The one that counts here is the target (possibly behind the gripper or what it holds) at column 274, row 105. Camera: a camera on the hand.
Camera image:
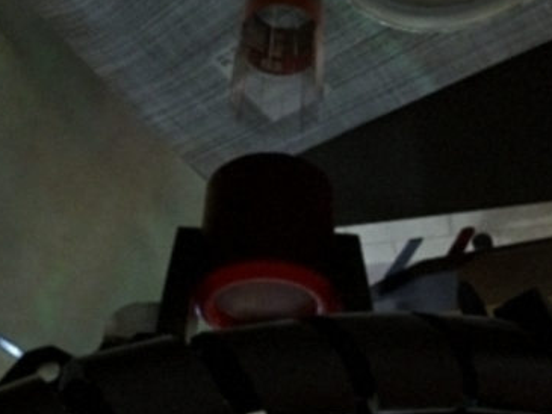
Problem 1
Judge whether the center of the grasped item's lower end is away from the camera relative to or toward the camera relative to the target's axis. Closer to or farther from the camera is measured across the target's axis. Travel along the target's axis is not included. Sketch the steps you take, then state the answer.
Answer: Leading end at (269, 197), target at (274, 105)
Gap along the axis ≈ 38.3 mm
Pushed straight on, it lands at (276, 110)
Its miss has a component of 5.0 px away from the camera
Scale that way ≈ 2.17 px/mm
Offset = 5.0 / 2.17 = 2.3 mm
Answer: Away

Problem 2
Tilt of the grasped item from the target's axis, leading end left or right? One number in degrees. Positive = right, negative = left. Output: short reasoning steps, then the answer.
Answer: Leading end at (269, 197)
30 mm back along its center line: (268, 282)
If it were straight, that would be at (261, 285)
The difference has a component of 6.1 px right
At about 3.76 px/mm, that's 6.1 / 3.76 = 1.6 mm
Its tail end leans asin(1.6 / 30) = 3° that way, so its leading end points left
Answer: -3

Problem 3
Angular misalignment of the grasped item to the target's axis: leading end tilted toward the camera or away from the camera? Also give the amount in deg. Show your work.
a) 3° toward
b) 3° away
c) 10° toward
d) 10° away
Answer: Leading end at (269, 197)
30 mm back along its center line: (268, 282)
If it were straight, that would be at (261, 285)
The difference has a component of 2.9 px toward the camera
At about 1.88 px/mm, that's 2.9 / 1.88 = 1.5 mm
Its tail end leans asin(1.5 / 30) = 3° that way, so its leading end points away from the camera
Answer: b

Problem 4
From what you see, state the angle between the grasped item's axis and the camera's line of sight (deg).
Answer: 49

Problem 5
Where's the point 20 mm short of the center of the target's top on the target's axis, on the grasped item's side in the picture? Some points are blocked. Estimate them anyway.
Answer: (271, 147)

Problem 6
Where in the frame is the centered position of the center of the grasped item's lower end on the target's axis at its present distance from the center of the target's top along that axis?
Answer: (267, 192)

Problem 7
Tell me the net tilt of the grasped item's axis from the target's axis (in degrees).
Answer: 4
